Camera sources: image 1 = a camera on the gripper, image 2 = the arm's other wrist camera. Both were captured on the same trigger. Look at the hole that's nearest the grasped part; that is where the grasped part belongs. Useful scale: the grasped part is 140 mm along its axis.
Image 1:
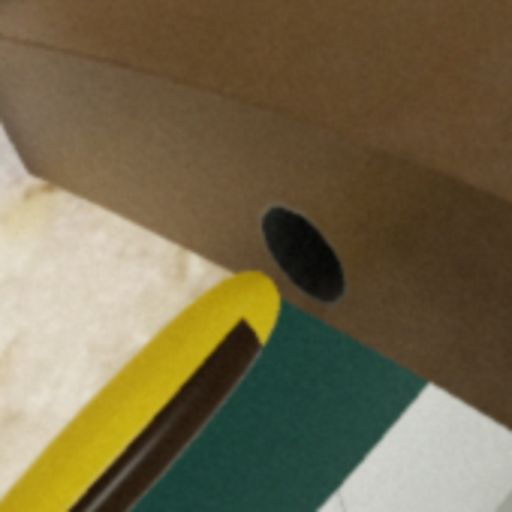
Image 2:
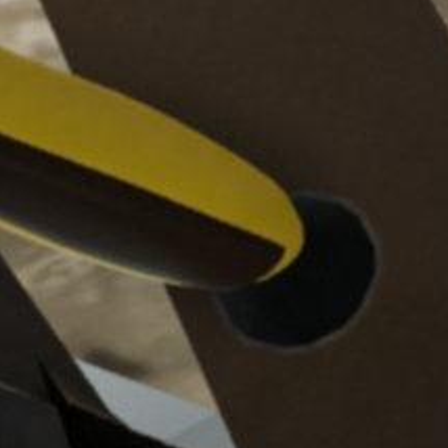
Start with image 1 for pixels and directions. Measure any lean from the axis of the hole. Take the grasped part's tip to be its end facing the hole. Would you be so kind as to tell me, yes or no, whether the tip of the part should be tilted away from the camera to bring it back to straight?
Yes

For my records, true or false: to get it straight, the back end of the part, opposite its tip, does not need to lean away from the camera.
True

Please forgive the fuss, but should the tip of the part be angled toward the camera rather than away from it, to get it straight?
No

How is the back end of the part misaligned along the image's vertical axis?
Tilted down
